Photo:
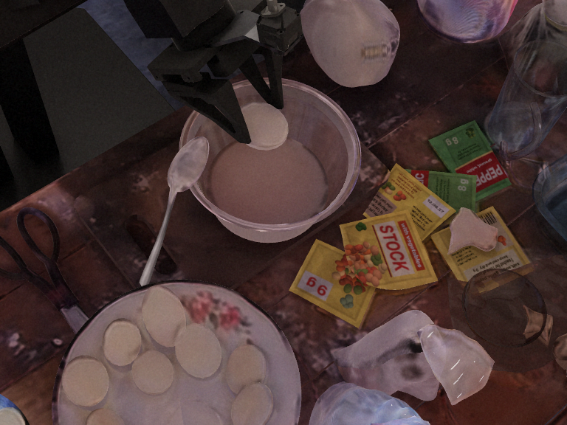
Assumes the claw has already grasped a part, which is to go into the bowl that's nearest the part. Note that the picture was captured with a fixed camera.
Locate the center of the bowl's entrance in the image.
(270, 149)

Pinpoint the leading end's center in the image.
(260, 127)

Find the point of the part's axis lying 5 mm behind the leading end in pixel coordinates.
(261, 124)

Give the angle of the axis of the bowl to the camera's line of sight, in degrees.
34 degrees

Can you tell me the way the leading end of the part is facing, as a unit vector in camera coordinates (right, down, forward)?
[-0.07, 0.47, 0.88]

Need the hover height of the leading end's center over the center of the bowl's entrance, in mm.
58.6 mm

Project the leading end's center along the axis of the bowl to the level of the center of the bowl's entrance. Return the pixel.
(258, 162)

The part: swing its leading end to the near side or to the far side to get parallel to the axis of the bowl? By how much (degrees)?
near side, 1 degree

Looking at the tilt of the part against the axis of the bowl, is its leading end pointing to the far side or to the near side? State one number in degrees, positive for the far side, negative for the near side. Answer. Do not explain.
1

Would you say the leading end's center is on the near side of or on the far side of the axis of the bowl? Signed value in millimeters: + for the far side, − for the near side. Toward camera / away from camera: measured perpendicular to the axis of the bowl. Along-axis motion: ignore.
-16.5

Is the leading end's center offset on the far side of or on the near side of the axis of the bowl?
near side
